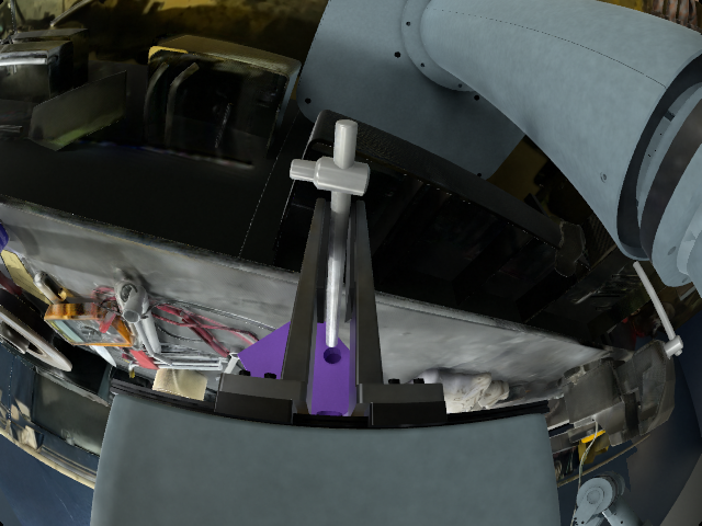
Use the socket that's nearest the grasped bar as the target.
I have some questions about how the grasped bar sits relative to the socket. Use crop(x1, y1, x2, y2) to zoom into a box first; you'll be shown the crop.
crop(300, 310, 410, 420)
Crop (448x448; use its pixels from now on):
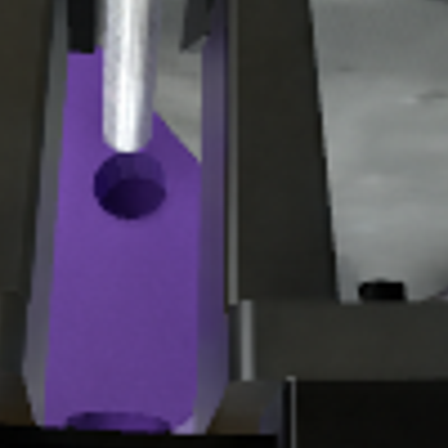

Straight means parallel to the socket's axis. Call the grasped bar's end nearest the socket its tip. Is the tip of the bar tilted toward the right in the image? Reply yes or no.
no

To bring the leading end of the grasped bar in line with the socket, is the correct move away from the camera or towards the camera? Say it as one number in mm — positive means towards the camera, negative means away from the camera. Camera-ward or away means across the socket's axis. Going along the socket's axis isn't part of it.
+4.9

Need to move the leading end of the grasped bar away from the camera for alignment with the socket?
No

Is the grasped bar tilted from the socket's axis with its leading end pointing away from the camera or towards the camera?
Towards

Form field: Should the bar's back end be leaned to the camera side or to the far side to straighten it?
The back end should be leaned 3° to the camera side.

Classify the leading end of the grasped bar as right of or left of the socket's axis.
Right

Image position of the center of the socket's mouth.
(130, 184)

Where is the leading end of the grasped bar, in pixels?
(126, 134)

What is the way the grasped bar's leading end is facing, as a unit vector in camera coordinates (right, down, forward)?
[-0.09, 0.71, 0.70]

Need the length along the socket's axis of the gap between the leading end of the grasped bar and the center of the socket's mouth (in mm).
12.3

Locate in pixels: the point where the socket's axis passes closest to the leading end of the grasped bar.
(124, 158)

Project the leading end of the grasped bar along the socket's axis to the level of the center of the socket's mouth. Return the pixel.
(132, 161)

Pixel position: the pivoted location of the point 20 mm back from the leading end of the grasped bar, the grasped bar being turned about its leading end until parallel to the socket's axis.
(115, 84)
